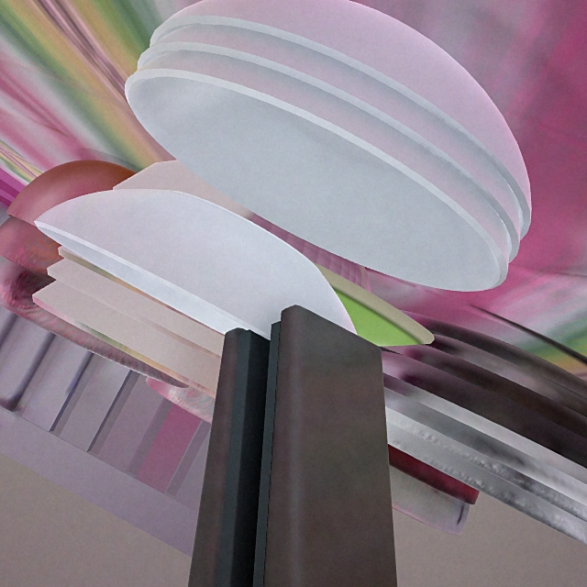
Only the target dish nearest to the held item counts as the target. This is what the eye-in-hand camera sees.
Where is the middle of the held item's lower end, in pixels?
(243,237)

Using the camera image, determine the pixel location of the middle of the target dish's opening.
(310,197)

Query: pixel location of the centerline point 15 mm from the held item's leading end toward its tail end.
(211,296)

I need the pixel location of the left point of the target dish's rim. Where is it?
(134,104)

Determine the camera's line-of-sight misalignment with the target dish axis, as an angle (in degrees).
75 degrees

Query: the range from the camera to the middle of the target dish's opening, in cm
13.1 cm

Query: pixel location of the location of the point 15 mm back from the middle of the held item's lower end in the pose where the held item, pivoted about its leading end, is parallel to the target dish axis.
(212,297)

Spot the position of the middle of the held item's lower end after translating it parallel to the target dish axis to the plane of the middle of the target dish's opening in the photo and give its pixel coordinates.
(262,201)

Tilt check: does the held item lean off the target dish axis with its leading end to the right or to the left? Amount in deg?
Right, 1 degree

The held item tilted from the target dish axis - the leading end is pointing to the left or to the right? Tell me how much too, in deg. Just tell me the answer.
Right, 1 degree

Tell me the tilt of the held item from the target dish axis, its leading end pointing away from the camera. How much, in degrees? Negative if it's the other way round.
1

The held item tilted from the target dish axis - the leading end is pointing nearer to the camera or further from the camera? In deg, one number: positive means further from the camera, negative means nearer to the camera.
1

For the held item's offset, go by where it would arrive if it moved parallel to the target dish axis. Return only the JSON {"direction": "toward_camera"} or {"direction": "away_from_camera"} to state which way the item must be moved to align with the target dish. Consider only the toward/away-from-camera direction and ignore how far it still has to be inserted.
{"direction": "toward_camera"}
